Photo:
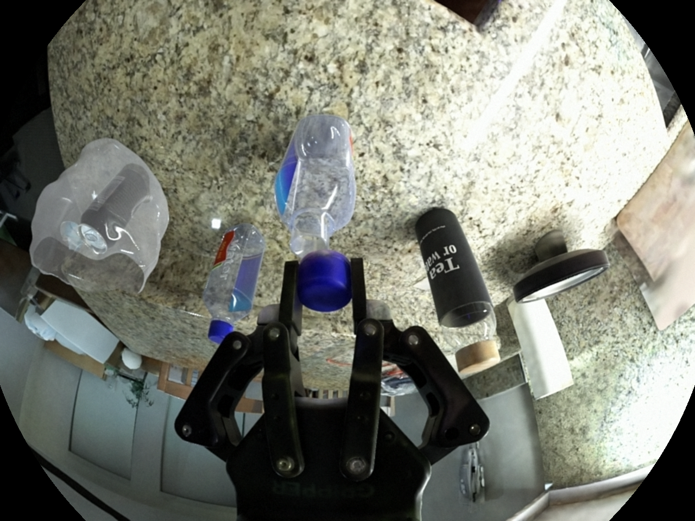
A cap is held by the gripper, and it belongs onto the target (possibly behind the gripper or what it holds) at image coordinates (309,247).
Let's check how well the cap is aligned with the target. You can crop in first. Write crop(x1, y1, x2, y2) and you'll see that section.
crop(260, 210, 380, 330)
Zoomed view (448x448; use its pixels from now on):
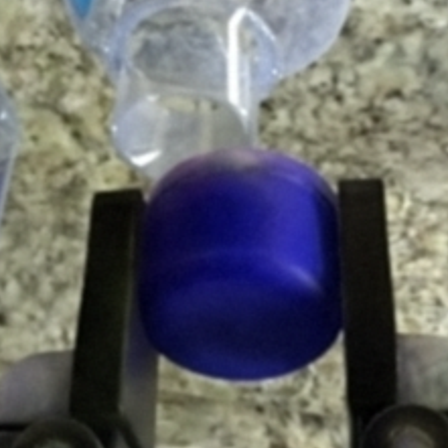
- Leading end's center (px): (243, 220)
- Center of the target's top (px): (183, 138)
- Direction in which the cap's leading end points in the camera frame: [-0.03, -0.70, 0.71]
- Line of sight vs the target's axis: 47.7 deg
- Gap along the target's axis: 19 mm
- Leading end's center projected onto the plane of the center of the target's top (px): (246, 131)
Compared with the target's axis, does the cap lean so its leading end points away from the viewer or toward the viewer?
Away
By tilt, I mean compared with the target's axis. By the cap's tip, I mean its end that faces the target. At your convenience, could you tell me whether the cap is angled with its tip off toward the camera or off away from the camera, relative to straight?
Away
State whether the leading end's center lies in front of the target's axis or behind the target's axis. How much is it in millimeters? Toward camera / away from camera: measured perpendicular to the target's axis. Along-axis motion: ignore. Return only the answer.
3 mm in front
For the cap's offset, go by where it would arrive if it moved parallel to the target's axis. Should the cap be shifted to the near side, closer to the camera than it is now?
No
